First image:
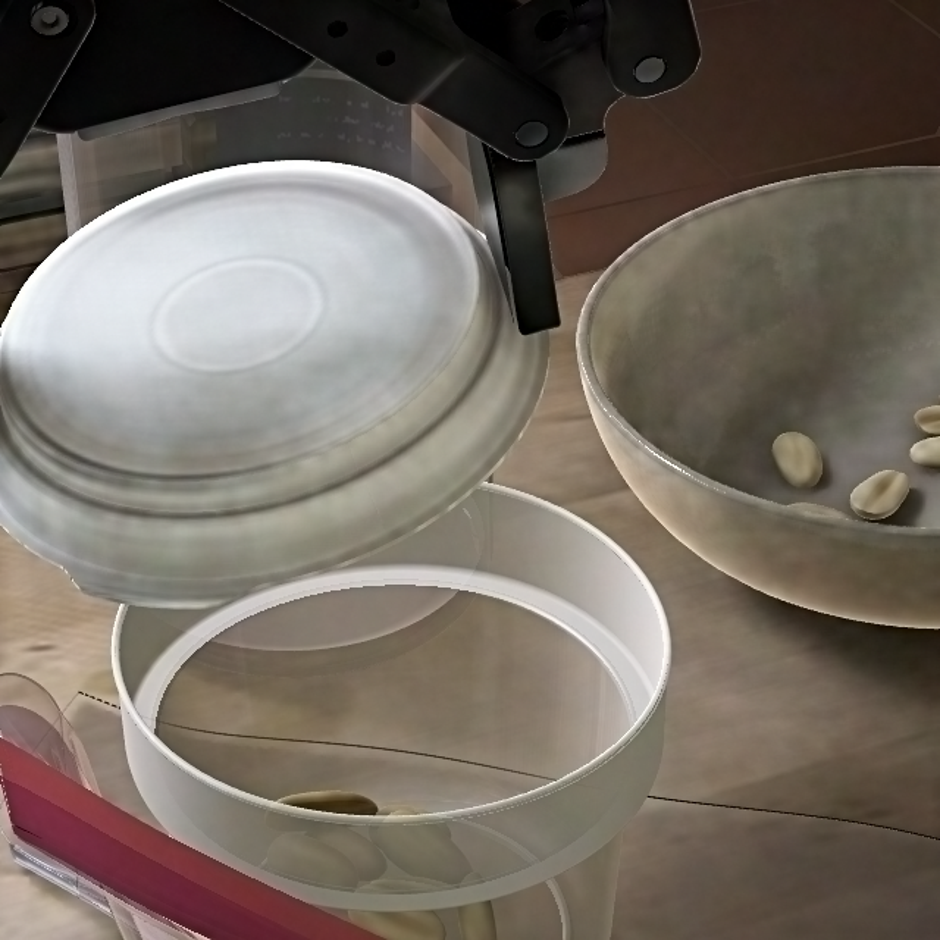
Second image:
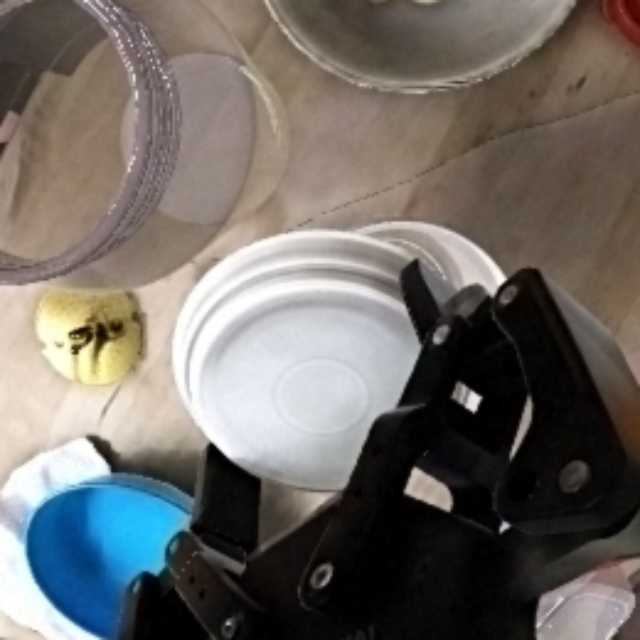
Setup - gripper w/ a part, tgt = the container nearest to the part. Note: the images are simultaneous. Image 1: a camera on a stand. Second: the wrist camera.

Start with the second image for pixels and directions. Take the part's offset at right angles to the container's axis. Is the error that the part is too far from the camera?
No

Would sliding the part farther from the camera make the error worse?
No

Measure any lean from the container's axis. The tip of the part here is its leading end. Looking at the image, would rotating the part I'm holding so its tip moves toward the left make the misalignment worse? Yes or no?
No

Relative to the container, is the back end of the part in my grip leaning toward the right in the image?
No

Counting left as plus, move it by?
-27.7 mm

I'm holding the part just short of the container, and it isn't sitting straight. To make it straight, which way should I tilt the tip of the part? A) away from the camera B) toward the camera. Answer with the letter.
A

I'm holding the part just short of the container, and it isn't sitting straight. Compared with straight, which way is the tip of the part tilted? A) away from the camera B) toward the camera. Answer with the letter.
B

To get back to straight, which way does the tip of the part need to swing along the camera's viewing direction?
Away from the camera
